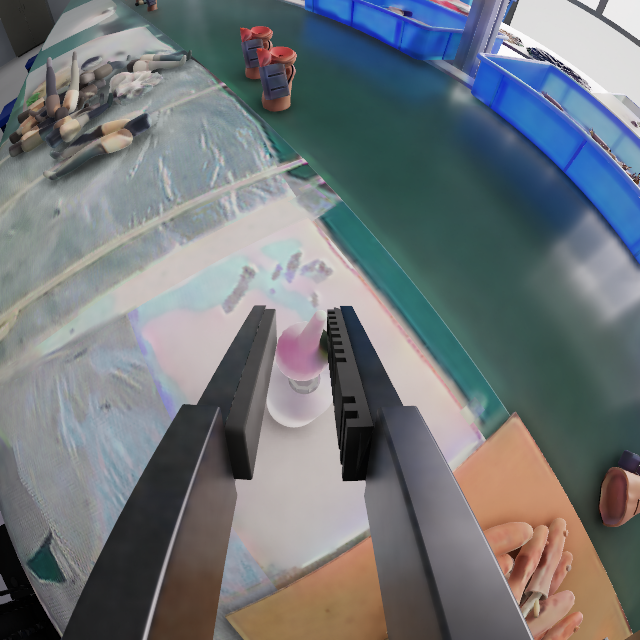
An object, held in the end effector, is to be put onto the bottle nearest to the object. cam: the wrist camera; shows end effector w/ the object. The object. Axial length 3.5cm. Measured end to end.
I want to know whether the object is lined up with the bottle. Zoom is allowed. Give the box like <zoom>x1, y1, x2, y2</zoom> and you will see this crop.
<zoom>220, 260, 380, 420</zoom>
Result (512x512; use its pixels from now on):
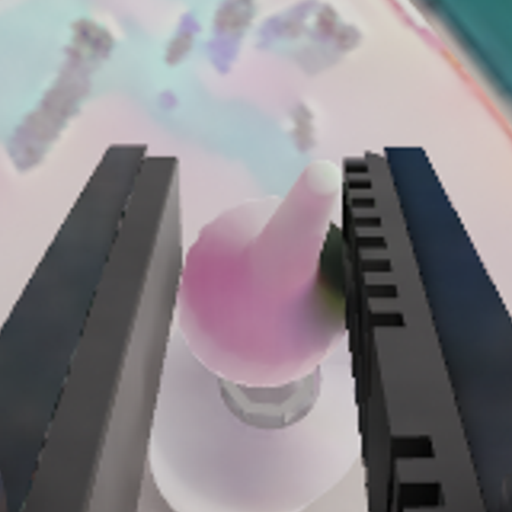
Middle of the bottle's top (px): (268, 370)
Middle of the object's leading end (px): (258, 306)
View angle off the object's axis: 16 degrees
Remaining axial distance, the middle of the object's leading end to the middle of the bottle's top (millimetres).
Unclear from nearly end-on: about 30 to 45 mm. A look from the side would settle it.
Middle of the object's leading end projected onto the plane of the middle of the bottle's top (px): (258, 387)
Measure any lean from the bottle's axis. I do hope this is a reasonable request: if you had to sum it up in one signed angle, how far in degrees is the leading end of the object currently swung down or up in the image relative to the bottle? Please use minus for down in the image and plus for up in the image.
+2°
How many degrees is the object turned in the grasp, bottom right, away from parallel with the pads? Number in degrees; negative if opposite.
-7
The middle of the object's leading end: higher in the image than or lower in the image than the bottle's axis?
Lower
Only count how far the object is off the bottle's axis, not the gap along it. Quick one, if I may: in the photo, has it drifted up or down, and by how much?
Down, 2.4 mm
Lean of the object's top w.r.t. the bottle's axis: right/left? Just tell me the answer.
Right
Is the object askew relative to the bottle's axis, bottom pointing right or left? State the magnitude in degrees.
Left, 6 degrees
